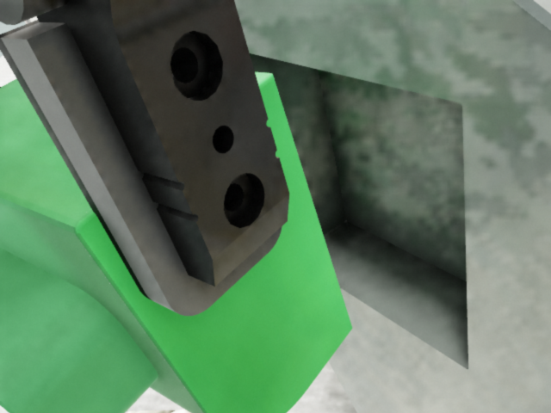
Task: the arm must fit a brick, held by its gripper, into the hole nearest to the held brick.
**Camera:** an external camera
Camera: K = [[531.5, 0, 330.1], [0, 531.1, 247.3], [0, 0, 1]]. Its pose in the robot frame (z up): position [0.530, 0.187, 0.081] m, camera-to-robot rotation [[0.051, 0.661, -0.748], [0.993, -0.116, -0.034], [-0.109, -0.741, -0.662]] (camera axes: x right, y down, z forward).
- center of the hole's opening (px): (348, 205)
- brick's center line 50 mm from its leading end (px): (7, 368)
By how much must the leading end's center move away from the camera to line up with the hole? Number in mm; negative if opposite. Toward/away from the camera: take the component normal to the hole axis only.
-8.3
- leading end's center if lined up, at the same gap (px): (262, 260)
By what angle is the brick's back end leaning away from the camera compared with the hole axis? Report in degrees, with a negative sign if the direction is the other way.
-9
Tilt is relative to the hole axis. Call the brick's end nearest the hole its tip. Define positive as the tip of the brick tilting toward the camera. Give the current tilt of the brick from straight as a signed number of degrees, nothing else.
-9
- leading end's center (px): (207, 194)
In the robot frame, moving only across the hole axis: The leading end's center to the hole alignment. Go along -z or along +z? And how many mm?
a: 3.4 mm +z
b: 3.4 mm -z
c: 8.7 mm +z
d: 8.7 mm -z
d
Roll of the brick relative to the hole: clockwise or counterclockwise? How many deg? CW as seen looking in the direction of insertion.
0 degrees
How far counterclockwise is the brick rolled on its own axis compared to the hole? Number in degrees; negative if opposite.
0
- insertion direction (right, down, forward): [0.74, -0.50, 0.44]
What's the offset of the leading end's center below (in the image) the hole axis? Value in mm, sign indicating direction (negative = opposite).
-18.1
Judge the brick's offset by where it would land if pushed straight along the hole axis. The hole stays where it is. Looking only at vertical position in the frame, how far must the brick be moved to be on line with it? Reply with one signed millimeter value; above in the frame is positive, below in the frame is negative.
-18.1 mm
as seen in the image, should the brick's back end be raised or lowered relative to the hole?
it should be raised.
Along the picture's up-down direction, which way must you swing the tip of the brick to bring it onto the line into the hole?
Downward
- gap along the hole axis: 24.7 mm
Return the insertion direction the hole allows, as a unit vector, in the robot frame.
[-0.62, 0.78, 0.00]
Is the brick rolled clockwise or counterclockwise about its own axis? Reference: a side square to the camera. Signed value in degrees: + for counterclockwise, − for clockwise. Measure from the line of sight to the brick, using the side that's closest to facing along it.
-34
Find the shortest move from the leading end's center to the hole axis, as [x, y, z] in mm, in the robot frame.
[14.0, 11.2, -8.7]
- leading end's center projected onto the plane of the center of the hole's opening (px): (294, 147)
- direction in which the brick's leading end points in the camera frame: [0.55, -0.64, 0.53]
